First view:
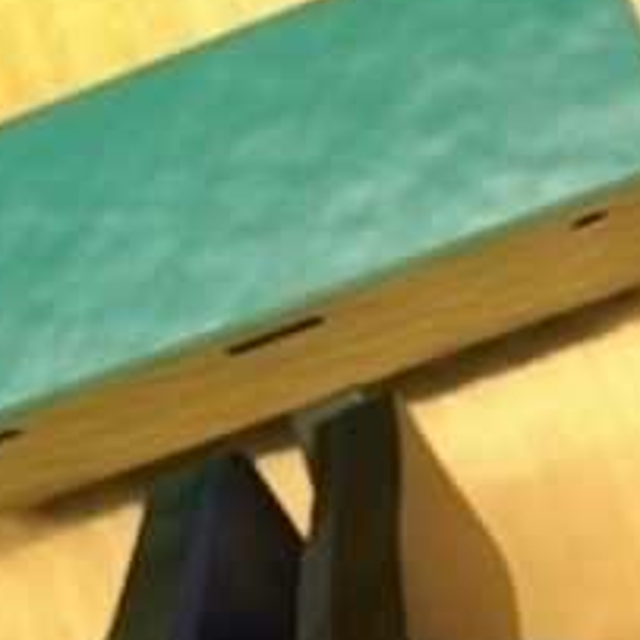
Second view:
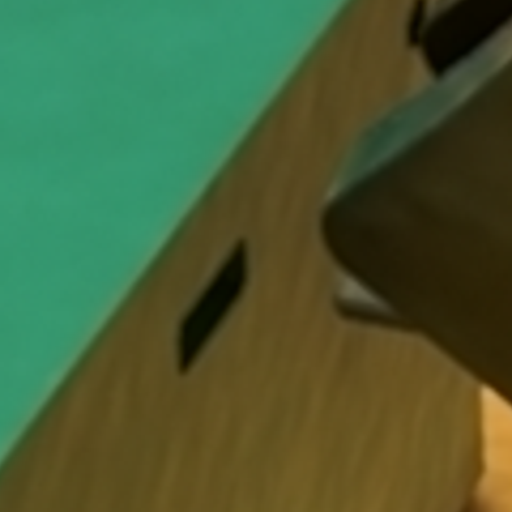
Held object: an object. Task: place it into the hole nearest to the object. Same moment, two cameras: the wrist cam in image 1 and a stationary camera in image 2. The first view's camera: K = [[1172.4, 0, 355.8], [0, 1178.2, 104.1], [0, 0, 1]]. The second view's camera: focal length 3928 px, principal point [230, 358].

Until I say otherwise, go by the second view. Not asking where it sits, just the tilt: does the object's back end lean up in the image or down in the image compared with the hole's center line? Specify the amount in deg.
1 degree up
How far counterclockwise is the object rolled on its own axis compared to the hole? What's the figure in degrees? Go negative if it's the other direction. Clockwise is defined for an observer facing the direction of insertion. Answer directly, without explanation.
22
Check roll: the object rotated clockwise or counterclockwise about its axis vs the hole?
counterclockwise
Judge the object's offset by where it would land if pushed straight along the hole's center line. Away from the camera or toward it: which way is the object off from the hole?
away
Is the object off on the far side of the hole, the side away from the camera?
Yes
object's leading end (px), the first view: [327, 395]
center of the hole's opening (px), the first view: [274, 336]
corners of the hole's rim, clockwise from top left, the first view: [220, 351], [317, 315], [327, 321], [233, 356]
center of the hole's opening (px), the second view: [213, 305]
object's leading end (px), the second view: [354, 250]
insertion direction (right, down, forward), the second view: [-0.91, -0.21, 0.35]
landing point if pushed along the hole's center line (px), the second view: [237, 225]
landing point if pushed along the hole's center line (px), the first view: [304, 317]
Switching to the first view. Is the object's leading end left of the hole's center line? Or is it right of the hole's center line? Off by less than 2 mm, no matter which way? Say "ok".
right
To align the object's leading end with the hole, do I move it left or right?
left
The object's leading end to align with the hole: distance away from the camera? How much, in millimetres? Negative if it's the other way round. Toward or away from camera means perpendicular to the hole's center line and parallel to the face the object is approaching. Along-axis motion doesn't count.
4
